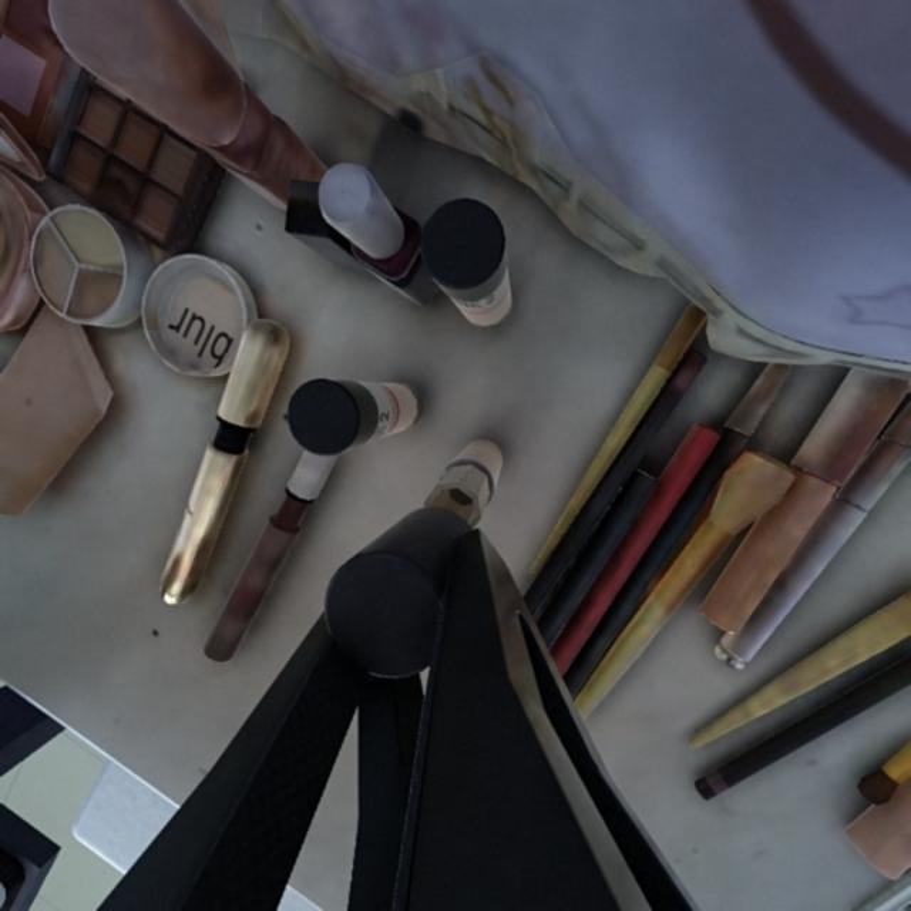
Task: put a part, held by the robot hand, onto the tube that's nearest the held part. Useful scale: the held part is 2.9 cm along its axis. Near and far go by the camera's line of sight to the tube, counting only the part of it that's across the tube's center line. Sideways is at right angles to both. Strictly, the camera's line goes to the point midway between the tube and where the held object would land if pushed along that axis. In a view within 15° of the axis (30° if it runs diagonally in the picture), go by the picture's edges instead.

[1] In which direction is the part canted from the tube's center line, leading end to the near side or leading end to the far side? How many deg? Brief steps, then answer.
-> If it were straight, the part would be seen about 24° from end-on
It's seen about 23° from end-on
Its back end leans 24 - 23 = 1° to the near side, so its leading end points to the far side
Final answer: 1° to the far side
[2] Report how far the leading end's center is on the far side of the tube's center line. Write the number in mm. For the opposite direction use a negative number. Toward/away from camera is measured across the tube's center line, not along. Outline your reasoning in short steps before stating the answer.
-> Leading end at [435, 550], tube at [451, 510]
Gap along the axis ≈ 17.1 mm
Pushed straight on, it lands at [449, 524]
Its miss has a component of 13.6 px to the far side
Scale that way ≈ 3.95 px/mm
Offset = 13.6 / 3.95 = 3.4 mm
Final answer: 3.4
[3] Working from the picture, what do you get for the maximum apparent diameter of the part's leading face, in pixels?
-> 92
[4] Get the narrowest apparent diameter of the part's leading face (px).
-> 85
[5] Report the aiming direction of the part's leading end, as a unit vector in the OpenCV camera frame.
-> [0.20, -0.11, 0.97]
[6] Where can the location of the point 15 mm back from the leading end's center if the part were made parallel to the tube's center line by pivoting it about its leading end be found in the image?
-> [418, 582]
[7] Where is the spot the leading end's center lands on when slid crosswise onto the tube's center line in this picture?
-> [438, 533]
